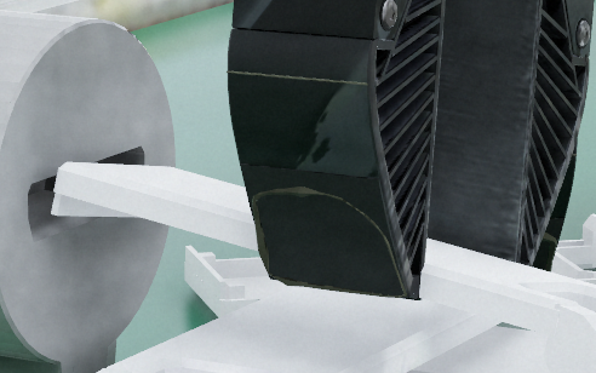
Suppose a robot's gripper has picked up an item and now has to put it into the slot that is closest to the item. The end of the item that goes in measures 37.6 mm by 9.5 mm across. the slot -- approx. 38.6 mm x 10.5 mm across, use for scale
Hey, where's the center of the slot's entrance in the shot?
(88, 193)
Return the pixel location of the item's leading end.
(108, 188)
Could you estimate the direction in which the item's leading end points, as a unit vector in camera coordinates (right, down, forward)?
[-0.84, -0.24, 0.49]
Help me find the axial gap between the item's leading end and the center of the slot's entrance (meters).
0.0029
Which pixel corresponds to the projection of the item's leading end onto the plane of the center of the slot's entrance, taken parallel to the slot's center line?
(94, 187)
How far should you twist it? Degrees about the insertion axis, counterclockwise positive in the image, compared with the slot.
+12
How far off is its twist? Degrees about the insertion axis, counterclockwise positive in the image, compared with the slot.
-12
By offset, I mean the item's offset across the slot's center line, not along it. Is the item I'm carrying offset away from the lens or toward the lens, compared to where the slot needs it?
It's offset away from the lens.
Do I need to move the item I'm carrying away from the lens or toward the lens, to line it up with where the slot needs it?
I need to move it toward the lens.
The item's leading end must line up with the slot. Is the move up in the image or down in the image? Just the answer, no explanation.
down
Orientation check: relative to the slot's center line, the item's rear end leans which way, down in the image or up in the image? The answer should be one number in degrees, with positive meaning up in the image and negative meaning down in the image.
-7
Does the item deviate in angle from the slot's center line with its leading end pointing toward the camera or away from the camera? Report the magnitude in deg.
0°
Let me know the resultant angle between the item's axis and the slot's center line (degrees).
7
